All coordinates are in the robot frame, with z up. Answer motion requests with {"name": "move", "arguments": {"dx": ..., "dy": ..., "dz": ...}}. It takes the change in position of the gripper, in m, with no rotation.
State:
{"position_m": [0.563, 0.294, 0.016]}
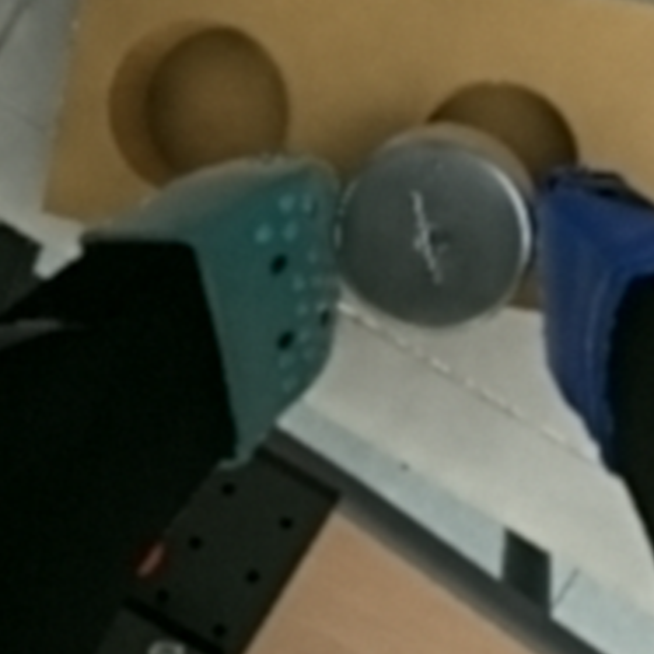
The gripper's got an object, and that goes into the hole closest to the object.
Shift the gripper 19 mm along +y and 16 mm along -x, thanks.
{"name": "move", "arguments": {"dx": -0.016, "dy": 0.019, "dz": 0.000}}
